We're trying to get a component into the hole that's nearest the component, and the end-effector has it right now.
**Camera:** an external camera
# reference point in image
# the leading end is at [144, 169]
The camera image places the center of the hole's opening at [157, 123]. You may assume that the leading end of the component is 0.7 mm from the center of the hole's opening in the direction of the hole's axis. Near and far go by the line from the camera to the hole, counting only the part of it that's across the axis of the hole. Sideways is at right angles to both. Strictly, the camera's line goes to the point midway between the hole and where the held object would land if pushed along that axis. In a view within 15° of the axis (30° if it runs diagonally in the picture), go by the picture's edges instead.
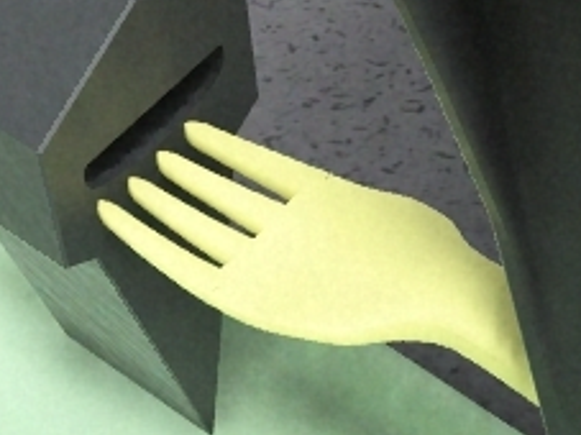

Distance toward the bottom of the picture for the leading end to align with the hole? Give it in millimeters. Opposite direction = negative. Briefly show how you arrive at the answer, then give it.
Leading end at [144, 169], hole at [157, 123]
Gap along the axis ≈ 0.7 mm
Pushed straight in, it lands at [141, 166]
Its miss has a component of 45.6 px toward the bottom of the picture
Scale that way ≈ 7.21 px/mm
Offset = 45.6 / 7.21 = 6.3 mm
=> -6.3
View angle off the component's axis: 59°
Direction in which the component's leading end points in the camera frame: [-0.72, -0.40, 0.57]
